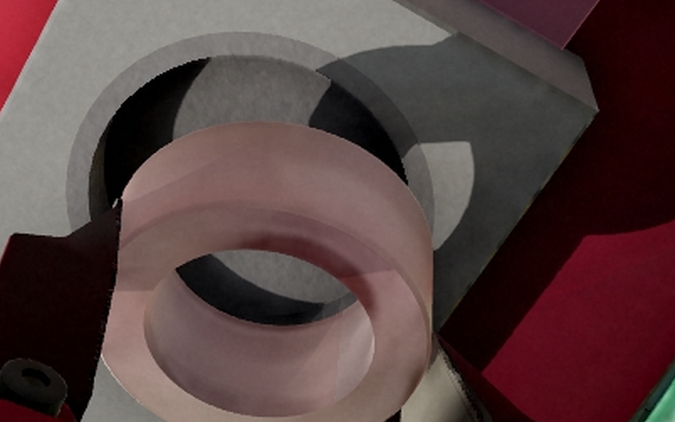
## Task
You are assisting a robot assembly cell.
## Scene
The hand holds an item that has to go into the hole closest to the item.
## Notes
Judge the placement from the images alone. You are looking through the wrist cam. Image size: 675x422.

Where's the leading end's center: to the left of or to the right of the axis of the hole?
right

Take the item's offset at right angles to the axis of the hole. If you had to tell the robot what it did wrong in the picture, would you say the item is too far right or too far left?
I'd say it's too far right.

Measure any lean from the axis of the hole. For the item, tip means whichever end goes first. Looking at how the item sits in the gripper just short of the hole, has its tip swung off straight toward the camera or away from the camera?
Its tip has swung 14° toward the camera.

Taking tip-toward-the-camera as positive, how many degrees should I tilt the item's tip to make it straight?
-14 degrees
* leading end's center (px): (272, 247)
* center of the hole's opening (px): (246, 208)
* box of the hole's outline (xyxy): [89, 54, 410, 350]
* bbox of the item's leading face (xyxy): [116, 118, 433, 360]
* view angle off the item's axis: 42°
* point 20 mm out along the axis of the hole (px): (226, 276)
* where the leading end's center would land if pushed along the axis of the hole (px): (280, 211)
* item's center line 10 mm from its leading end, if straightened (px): (263, 284)
